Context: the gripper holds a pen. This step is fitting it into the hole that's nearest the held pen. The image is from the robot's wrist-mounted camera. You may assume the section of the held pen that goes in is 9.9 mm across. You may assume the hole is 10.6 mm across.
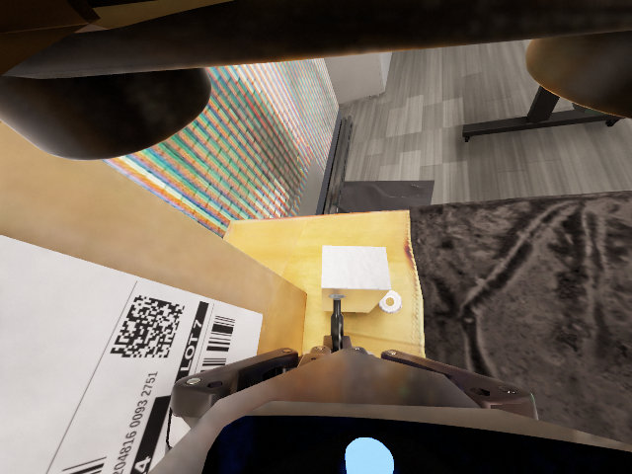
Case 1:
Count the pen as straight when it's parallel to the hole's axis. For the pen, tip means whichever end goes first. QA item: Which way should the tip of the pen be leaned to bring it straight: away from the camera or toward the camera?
The tip should be leaned 26° away from the camera.
